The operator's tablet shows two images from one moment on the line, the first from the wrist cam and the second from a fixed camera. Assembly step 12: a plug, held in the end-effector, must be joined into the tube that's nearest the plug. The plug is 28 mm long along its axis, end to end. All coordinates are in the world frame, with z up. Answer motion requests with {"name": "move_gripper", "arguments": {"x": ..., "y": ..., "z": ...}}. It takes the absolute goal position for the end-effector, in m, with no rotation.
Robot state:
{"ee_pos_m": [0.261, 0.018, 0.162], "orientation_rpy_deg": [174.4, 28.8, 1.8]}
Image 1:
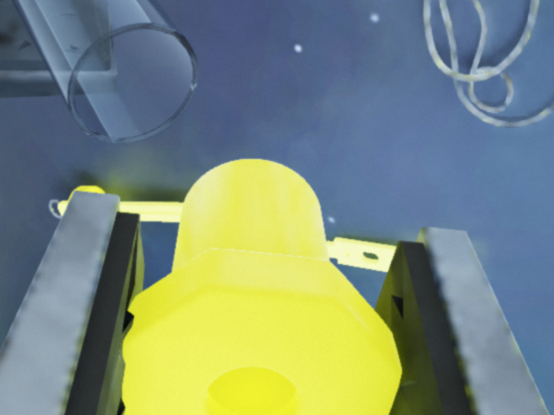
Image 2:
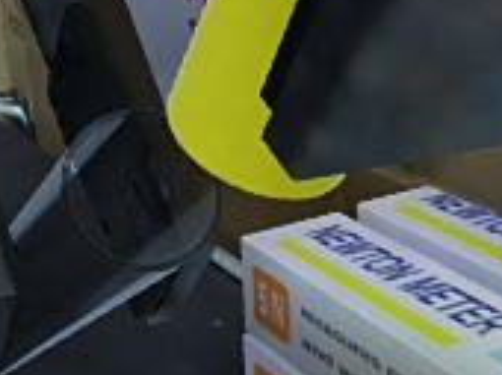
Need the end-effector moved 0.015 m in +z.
{"name": "move_gripper", "arguments": {"x": 0.261, "y": 0.018, "z": 0.177}}

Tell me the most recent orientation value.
[174.4, 28.8, 1.8]
